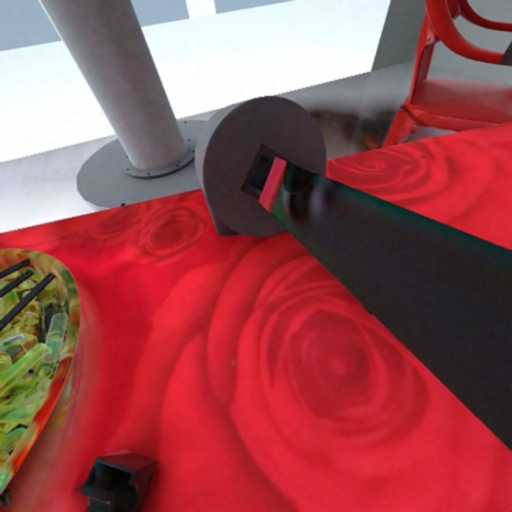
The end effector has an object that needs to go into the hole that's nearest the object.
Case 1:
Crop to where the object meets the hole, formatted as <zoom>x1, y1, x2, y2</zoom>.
<zoom>180, 90, 400, 310</zoom>
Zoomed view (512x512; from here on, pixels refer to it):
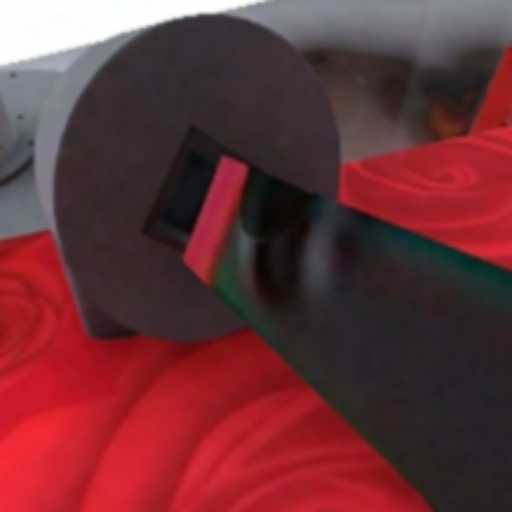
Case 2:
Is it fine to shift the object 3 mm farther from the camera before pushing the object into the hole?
No. Roll the object 7° clockwise, as seen from its tail end. Then make that move, and guide it straight in.
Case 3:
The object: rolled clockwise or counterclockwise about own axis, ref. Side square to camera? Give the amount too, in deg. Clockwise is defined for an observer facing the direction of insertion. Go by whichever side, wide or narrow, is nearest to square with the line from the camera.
counterclockwise, 10°
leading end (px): (244, 226)
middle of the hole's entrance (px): (209, 205)
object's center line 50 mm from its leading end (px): (384, 313)
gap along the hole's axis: 29 mm
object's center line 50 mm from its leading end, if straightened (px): (385, 308)
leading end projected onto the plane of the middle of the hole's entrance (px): (199, 199)
